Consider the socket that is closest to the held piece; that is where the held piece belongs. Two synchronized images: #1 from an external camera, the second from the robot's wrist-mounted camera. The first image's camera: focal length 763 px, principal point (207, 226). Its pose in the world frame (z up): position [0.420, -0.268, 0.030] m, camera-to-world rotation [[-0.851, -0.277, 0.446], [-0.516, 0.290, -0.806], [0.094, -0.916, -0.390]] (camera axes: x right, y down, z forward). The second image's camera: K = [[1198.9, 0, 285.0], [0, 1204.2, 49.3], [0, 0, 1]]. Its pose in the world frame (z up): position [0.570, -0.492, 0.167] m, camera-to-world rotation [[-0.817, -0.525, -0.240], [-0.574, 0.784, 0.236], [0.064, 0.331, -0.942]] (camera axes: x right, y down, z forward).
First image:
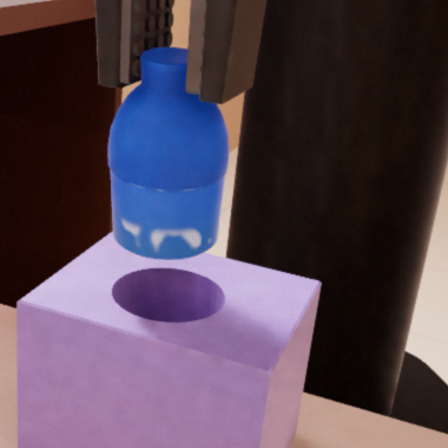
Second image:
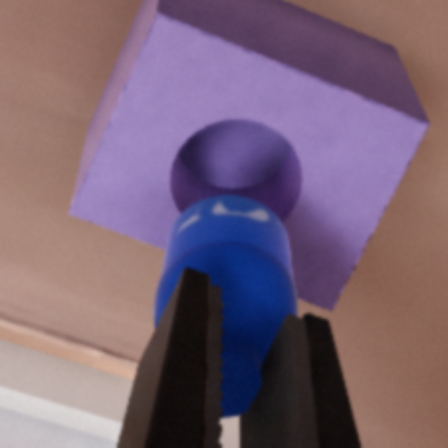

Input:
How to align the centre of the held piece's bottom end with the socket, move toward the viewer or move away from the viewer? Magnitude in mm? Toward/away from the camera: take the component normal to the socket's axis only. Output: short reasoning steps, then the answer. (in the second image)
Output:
The second image: leading end at (228, 245), socket at (236, 180)
The first image: leading end at (165, 235), socket at (168, 293)
Let g be the gap along the axis, d the offset away from the second image's camera, and s the offset to the right in the second image
s ≈ -2.2 mm
In the second image it looks 12.3 mm out along the axis: 0.43 g + 0.9 d + 0.01 s = 12.3
In the first image it looks 12.9 mm out along the axis: 0.88 g - 0.47 d + 0.04 s = 12.9
Solving: g = 17.6 mm, d = 5.3 mm
Final answer: Toward, 5.3 mm
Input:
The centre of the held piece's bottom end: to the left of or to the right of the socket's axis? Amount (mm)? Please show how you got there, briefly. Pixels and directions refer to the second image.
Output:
Leading end at (228, 245), socket at (236, 180)
Gap along the axis ≈ 17.6 mm
Pushed straight in, it lands at (226, 204)
Its miss has a component of 10.8 px to the left
Scale that way ≈ 4.85 px/mm
Offset = 10.8 / 4.85 = 2.2 mm
Final answer: Left, 2.2 mm
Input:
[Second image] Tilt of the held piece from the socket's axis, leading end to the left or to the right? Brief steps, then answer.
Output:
Leading end at (228, 245)
30 mm back along its center line: (224, 345)
If it were straight, that would be at (231, 331)
The difference has a component of 7.8 px to the left
At about 5.88 px/mm, that's 7.8 / 5.88 = 1.3 mm
Its rear end leans asin(1.3 / 30) = 2° that way, so its leading end points to the right
Final answer: Right
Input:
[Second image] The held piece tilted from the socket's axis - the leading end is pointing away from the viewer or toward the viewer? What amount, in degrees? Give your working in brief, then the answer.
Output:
Leading end at (228, 245)
30 mm back along its center line: (224, 345)
If it were straight, that would be at (231, 331)
The difference has a component of 13.9 px away from the viewer
At about 5.1 px/mm, that's 13.9 / 5.1 = 2.7 mm
Its rear end leans asin(2.7 / 30) = 5° that way, so its leading end points toward the viewer
Final answer: Toward, 5°
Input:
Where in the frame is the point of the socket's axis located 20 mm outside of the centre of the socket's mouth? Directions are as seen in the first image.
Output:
(175, 216)
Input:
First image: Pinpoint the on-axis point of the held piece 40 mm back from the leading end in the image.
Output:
(172, 59)
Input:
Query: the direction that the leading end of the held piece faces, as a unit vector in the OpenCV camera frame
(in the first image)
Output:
[-0.06, 0.88, 0.48]
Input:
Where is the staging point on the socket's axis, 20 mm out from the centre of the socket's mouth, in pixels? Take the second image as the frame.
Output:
(239, 226)
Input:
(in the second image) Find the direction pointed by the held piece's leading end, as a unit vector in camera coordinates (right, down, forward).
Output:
[-0.02, -0.42, 0.91]
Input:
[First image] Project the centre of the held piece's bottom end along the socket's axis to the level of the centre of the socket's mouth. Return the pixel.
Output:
(160, 303)
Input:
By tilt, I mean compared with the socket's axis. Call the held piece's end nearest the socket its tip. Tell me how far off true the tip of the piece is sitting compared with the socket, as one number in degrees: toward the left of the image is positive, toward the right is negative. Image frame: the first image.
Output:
-2°
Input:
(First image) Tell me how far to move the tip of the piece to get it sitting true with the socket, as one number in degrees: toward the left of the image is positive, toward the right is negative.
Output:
2°
